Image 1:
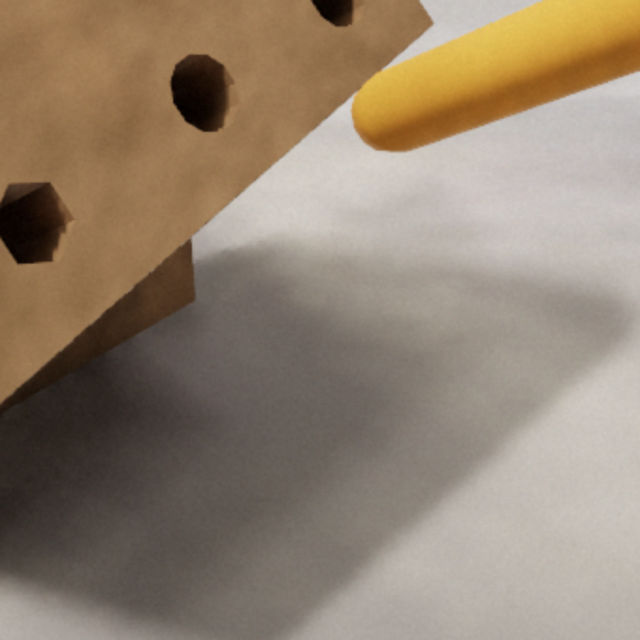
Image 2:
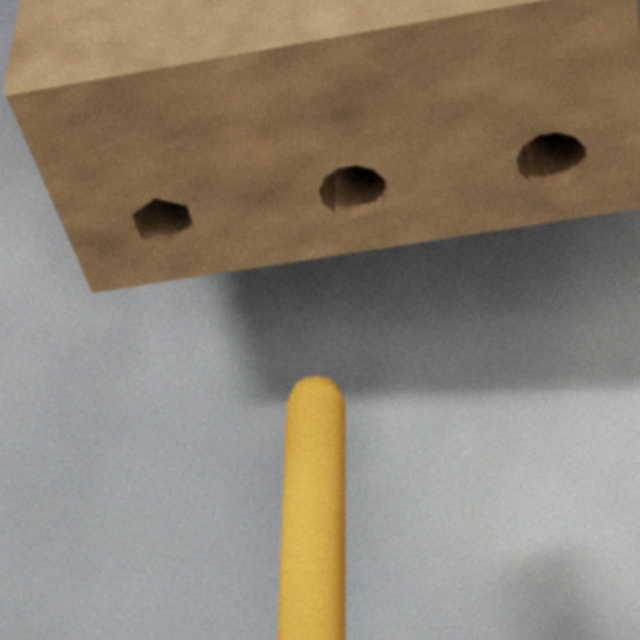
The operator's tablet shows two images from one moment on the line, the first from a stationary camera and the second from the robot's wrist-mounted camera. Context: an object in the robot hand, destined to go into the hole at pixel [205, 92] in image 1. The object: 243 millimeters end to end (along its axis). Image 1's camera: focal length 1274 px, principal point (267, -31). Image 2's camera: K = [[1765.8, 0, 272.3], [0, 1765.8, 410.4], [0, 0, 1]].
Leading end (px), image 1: (375, 118)
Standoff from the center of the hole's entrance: 23.3 mm
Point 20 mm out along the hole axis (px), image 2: (355, 315)
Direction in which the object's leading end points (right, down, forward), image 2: [0.03, -0.77, 0.64]
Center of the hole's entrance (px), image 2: (353, 191)
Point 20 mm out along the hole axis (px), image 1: (338, 21)

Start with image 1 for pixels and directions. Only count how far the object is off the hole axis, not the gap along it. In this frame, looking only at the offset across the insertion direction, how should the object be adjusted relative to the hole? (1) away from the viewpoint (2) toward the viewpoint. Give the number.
1

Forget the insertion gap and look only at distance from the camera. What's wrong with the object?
Too close to the camera.

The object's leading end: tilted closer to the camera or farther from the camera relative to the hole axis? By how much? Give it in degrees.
Farther, 1 degree
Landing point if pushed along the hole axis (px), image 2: (317, 246)
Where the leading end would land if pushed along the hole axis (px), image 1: (210, 191)
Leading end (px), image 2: (316, 391)
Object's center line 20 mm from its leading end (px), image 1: (569, 42)

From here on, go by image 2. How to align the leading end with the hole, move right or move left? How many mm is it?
Right, 4.3 mm

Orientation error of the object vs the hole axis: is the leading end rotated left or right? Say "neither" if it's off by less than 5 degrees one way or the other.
neither

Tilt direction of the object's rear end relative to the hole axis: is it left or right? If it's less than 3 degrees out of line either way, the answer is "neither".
neither
